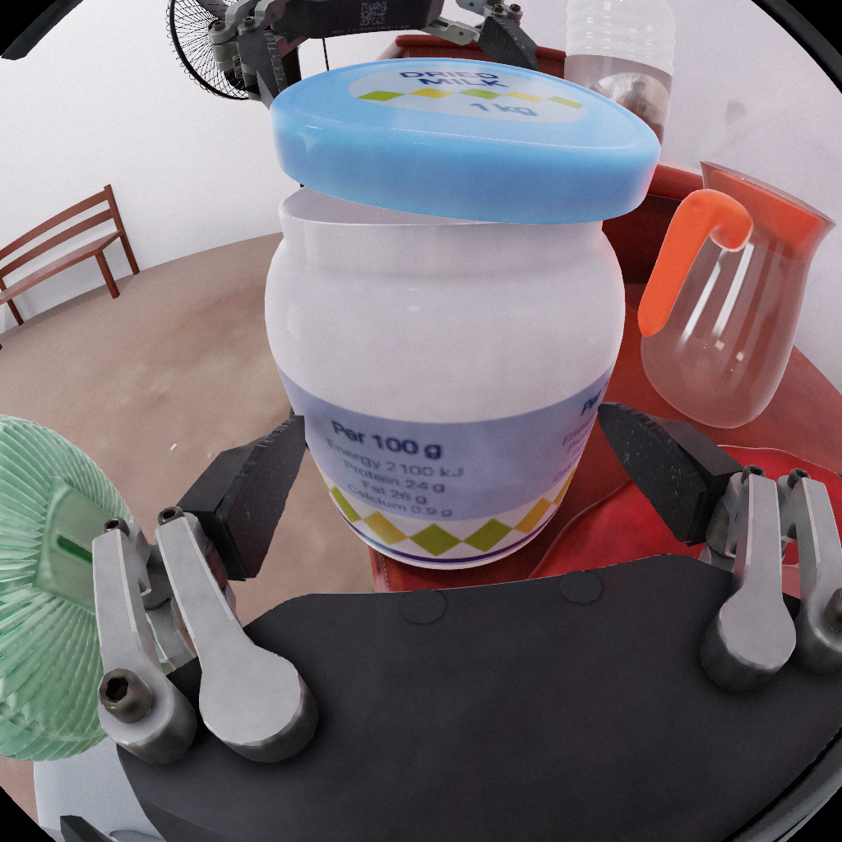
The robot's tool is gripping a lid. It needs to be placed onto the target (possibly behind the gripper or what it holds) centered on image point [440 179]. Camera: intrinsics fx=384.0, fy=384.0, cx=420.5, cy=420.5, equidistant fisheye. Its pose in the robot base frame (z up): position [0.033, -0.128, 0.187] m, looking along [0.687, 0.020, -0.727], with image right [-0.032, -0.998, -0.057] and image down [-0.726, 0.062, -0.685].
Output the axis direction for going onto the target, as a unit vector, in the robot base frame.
[0.00, 0.00, -1.00]
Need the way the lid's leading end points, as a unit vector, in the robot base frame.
[0.28, 0.07, -0.96]
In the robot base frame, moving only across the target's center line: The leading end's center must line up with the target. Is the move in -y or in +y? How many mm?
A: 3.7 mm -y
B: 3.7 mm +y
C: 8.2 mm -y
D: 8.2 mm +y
D
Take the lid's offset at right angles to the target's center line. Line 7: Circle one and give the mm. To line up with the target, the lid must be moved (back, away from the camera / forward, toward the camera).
Back, away from the camera, 3.0 mm
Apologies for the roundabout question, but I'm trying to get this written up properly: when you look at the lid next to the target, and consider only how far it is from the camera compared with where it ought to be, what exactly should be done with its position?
Move it farther from the camera
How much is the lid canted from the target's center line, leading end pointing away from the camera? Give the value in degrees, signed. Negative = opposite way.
16
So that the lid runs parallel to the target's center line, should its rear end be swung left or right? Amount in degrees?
5° left
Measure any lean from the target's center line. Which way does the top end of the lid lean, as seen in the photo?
Right
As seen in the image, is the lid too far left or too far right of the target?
Too far right
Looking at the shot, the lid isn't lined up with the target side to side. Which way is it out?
Right
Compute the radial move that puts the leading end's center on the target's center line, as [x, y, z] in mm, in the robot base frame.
[3.8, 8.2, 0.0]
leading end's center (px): [465, 130]
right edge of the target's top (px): [596, 189]
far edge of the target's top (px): [443, 159]
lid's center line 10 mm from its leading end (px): [467, 102]
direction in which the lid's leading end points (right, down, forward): [-0.02, 0.46, 0.89]
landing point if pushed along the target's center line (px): [466, 181]
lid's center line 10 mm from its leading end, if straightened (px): [464, 101]
